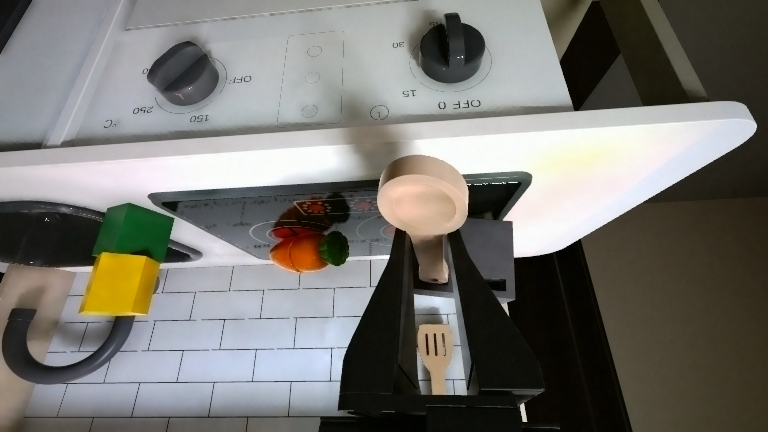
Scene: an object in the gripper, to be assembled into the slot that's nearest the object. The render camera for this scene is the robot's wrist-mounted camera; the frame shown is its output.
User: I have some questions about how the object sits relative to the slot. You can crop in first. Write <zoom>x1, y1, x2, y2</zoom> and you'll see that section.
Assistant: <zoom>380, 220, 480, 320</zoom>
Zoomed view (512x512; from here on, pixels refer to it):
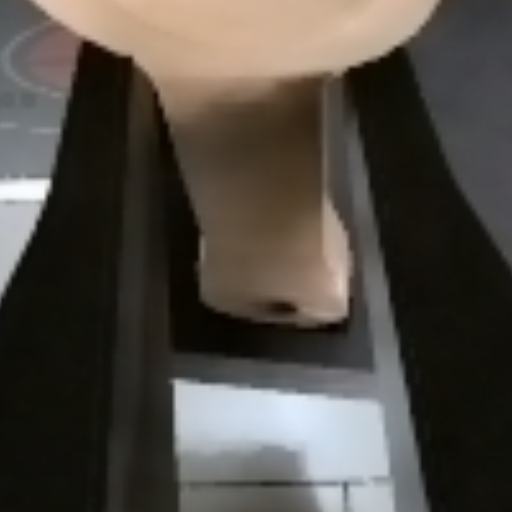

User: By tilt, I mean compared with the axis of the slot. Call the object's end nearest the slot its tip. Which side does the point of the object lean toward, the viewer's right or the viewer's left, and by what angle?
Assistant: The viewer's right, 5°

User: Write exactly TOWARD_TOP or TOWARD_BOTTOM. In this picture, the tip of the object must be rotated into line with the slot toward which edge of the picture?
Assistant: TOWARD_TOP

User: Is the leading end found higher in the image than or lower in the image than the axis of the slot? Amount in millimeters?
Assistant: Lower, 0.1 mm

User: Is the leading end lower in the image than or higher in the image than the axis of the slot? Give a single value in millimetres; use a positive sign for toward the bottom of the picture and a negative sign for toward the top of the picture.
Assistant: 0.1
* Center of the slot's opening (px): (277, 297)
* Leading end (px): (277, 297)
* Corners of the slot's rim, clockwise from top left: (206, 260), (352, 274), (349, 335), (201, 320)
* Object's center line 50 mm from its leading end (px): (265, 193)
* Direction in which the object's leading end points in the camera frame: [0.18, 0.43, 0.89]

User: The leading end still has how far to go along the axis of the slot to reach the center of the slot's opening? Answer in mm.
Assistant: Can't tell exactly from nearly end-on: roughly 0 to 17 mm. A side view would settle it.
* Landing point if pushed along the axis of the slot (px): (277, 298)
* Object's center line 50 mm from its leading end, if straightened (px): (305, 222)
